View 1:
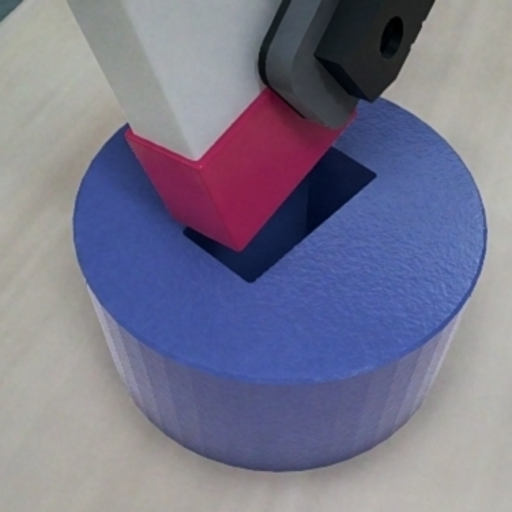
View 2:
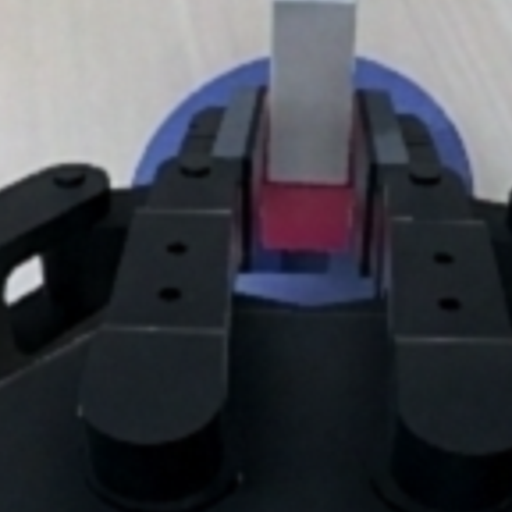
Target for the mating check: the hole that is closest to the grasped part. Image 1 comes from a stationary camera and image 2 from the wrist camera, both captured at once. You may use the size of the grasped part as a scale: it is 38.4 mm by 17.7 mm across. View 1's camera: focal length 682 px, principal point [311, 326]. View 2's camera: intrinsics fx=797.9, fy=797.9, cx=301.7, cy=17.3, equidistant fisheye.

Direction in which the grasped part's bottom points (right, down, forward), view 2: [-0.02, 0.76, 0.65]
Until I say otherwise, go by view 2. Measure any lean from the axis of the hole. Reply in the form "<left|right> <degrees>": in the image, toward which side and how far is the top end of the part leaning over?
right 13
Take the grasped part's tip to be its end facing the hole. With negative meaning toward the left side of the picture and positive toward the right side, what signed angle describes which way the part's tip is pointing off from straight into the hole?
-13°
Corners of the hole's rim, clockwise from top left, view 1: [180, 232], [311, 133], [378, 175], [250, 284]
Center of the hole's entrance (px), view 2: [294, 194]
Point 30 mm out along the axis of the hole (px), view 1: [287, 75]
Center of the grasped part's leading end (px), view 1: [266, 165]
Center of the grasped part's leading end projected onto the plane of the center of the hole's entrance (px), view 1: [266, 192]
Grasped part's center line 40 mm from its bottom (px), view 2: [312, 47]
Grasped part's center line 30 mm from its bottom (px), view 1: [217, 32]
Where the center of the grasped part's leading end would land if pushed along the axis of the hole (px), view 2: [312, 193]
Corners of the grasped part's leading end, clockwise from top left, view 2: [272, 114], [346, 117], [347, 251], [262, 248]
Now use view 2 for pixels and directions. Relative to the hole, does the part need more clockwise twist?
Yes.
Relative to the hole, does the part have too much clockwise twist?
No.
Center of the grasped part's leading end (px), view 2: [307, 178]
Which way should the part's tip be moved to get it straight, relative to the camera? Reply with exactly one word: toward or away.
away
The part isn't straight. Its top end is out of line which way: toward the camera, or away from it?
away
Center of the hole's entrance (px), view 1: [283, 202]
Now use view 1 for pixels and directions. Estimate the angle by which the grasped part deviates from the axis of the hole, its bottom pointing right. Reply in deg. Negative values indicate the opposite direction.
+15
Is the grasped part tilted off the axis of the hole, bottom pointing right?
Yes
